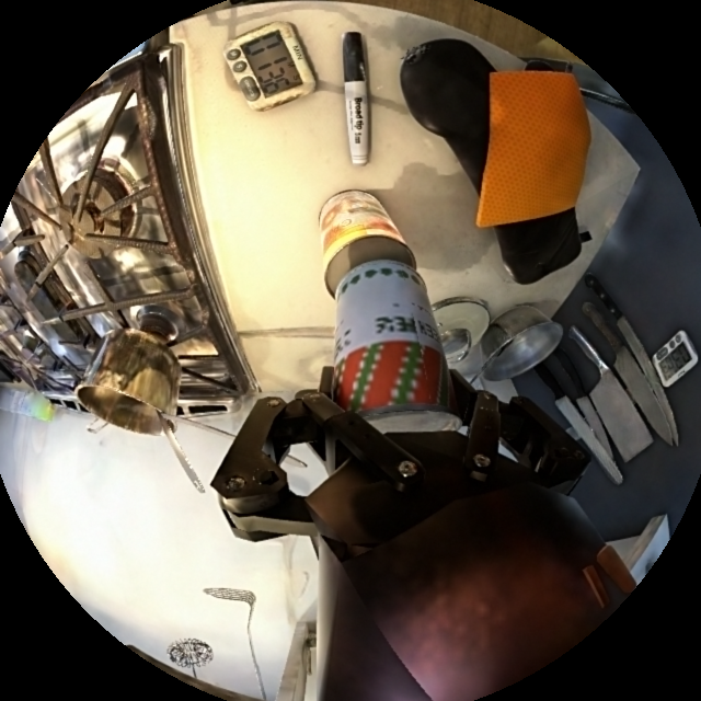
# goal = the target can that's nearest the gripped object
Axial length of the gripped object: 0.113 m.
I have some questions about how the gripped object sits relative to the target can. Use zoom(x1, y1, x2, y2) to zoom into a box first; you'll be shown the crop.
zoom(230, 150, 530, 450)
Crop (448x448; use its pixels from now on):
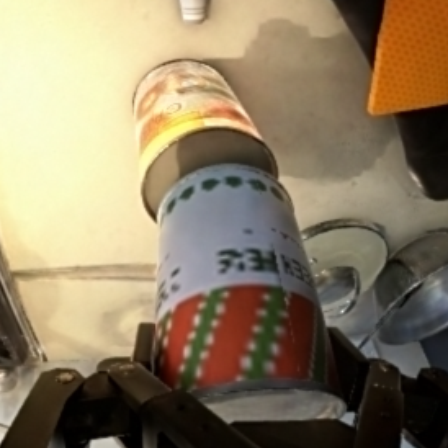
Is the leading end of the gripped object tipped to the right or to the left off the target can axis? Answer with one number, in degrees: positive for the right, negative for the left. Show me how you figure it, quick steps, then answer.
Leading end at (226, 220)
50 mm back along its center line: (235, 293)
If it were straight, that would be at (249, 293)
The difference has a component of 13.2 px to the left
At about 2.16 px/mm, that's 13.2 / 2.16 = 6.1 mm
Its rear end leans asin(6.1 / 50) = 7° that way, so its leading end points to the right
=> 7
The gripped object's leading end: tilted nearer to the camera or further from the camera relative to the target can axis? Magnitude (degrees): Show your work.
If it were straight, the gripped object would be seen about 45° from end-on
It's seen about 42° from end-on
Its rear end leans 45 - 42 = 3° nearer to the camera, so its leading end points further from the camera
=> 3° further
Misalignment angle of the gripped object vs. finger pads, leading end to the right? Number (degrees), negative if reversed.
0
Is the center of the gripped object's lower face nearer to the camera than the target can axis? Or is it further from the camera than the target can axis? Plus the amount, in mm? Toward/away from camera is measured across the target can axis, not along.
16.7 mm further
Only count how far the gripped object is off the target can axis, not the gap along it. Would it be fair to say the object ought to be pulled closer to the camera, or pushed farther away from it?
pulled
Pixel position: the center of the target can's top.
(211, 189)
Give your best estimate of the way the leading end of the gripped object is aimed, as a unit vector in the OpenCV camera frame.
[0.00, -0.80, 0.60]
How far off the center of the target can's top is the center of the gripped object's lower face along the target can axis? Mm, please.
9.2 mm
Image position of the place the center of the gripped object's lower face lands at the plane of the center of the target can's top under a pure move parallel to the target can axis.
(222, 209)
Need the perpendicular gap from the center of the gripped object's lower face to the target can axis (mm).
16.8
